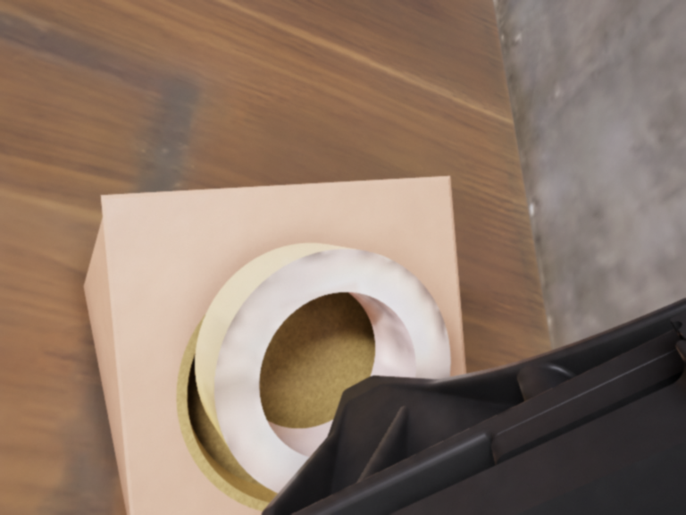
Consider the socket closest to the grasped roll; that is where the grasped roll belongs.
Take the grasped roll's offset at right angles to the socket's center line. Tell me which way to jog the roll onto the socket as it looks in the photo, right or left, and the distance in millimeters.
Right, 1 millimeter

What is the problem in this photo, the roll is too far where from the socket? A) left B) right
A

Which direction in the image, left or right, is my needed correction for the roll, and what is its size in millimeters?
Right, 1 mm

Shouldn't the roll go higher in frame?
No

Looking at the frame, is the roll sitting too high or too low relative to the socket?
Too high

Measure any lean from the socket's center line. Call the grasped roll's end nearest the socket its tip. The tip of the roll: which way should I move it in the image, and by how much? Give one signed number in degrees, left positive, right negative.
-7°

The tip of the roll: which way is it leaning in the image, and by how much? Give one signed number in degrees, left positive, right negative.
7°

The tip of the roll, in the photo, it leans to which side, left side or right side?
left

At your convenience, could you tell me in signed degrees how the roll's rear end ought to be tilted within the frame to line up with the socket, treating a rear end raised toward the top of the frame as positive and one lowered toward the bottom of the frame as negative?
+5°

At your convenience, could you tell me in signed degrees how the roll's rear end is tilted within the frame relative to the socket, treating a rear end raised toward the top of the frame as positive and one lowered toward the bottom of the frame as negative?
-5°

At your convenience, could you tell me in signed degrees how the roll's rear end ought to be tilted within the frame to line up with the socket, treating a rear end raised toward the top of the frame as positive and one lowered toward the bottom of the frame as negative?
+5°
